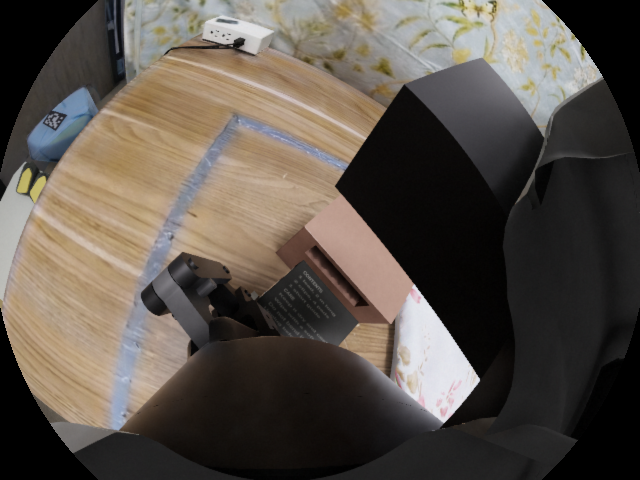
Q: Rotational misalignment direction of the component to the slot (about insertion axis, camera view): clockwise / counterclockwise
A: counterclockwise
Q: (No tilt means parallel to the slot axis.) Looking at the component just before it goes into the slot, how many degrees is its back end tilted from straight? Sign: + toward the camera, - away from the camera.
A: -3°
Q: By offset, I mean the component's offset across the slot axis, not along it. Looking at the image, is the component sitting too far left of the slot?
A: No
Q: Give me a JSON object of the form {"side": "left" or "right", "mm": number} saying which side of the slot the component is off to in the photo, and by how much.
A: {"side": "right", "mm": 1.7}
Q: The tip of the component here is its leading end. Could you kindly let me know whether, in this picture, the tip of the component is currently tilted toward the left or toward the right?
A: The tip is tilted toward the right.
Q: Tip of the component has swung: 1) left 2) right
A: 2
